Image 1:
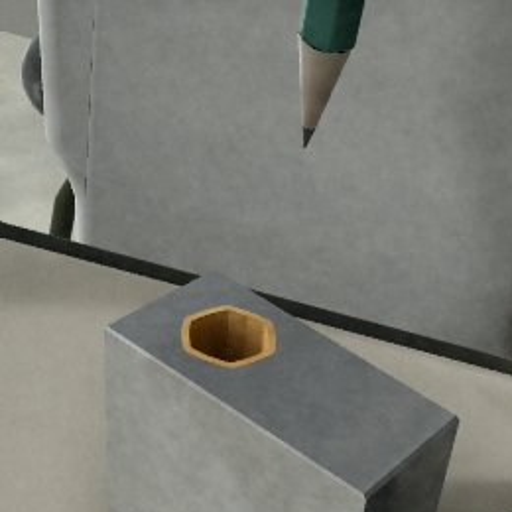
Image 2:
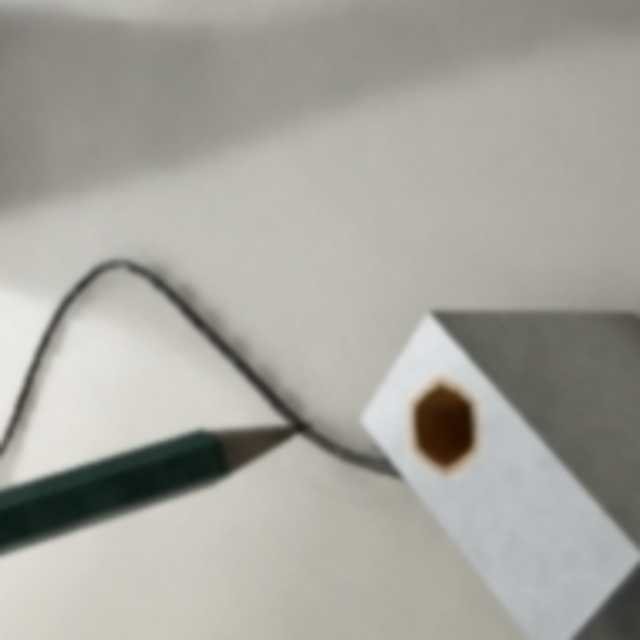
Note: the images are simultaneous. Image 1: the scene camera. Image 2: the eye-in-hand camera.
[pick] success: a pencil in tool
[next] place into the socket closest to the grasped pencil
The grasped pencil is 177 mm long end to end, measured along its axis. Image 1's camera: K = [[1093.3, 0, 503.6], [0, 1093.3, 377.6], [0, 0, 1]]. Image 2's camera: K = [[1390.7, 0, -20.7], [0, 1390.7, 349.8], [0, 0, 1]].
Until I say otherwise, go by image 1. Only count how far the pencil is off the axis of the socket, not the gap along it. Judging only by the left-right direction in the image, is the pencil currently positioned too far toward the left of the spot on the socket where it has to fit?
No

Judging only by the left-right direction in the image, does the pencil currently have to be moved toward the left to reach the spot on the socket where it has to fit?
Yes

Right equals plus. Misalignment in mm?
8.1 mm

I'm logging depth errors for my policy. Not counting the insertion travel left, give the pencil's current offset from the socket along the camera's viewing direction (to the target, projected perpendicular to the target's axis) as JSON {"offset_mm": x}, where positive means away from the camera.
{"offset_mm": 2.2}

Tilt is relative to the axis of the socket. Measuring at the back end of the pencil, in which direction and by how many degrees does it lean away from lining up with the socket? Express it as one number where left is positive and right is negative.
-3°

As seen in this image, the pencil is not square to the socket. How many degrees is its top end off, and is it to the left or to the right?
3 degrees, to the right

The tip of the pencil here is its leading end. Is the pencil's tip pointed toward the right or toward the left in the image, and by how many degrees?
Toward the left, 3°

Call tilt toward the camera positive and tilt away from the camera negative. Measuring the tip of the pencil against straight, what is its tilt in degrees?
-11°
